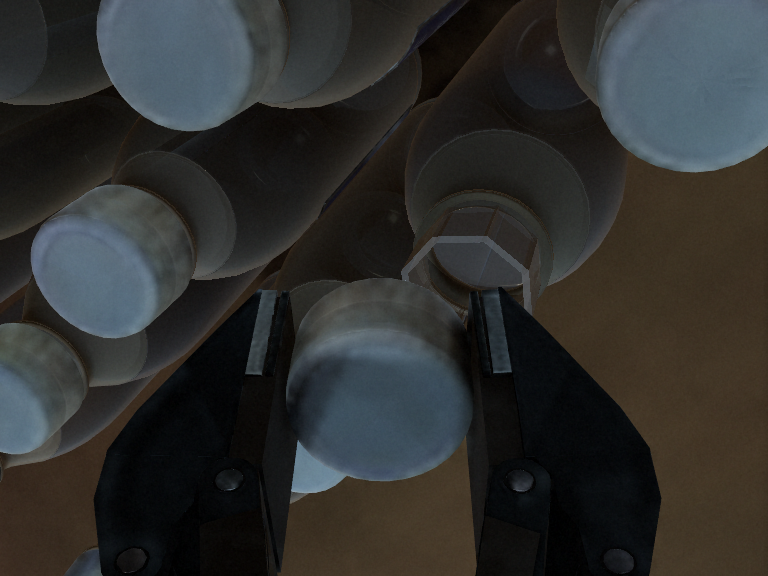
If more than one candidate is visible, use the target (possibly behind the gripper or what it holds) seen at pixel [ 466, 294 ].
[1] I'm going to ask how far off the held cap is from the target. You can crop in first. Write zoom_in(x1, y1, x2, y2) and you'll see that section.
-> zoom_in(210, 80, 650, 520)
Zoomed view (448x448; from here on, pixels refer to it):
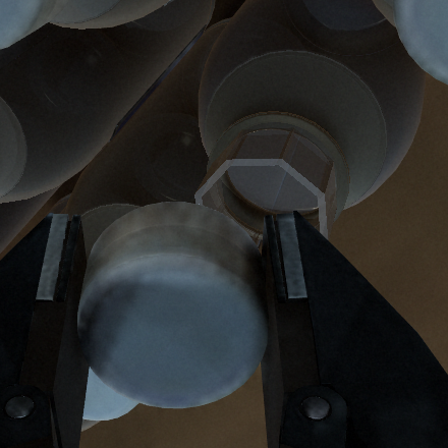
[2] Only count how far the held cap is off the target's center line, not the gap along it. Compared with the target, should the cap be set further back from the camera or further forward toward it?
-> Further forward
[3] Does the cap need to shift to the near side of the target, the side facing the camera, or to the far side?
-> near
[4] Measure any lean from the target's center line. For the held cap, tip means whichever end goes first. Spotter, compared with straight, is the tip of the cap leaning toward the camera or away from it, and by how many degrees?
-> Away from the camera, 6°
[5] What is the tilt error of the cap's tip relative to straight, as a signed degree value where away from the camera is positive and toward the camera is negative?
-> +6°
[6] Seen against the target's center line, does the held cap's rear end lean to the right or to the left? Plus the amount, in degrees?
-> Right, 14°
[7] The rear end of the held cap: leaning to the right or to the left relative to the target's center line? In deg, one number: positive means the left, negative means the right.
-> -14
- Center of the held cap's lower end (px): (175, 278)
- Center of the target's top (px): (260, 218)
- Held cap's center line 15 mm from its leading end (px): (173, 328)
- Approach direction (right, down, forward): [0.28, -0.47, 0.84]
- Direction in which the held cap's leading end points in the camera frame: [0.03, -0.48, 0.88]
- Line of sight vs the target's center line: 31°
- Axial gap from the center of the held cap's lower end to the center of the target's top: 16.8 mm
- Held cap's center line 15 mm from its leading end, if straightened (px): (150, 327)
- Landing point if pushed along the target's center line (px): (199, 232)
